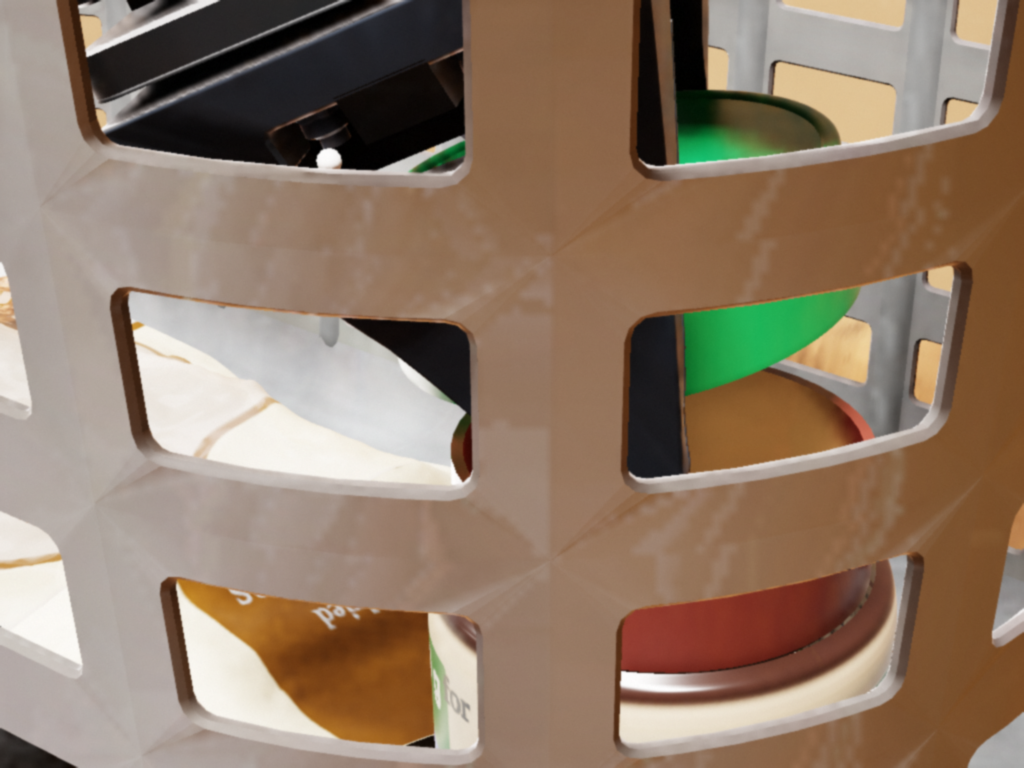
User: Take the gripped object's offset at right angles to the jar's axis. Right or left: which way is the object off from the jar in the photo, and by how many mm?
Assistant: Left, 5.2 mm
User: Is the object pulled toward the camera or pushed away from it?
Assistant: pushed
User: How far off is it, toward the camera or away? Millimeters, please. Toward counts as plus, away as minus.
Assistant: -16.4 mm
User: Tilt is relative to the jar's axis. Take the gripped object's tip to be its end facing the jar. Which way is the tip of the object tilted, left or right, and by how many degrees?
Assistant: Right, 10 degrees
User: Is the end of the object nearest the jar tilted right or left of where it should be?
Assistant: right
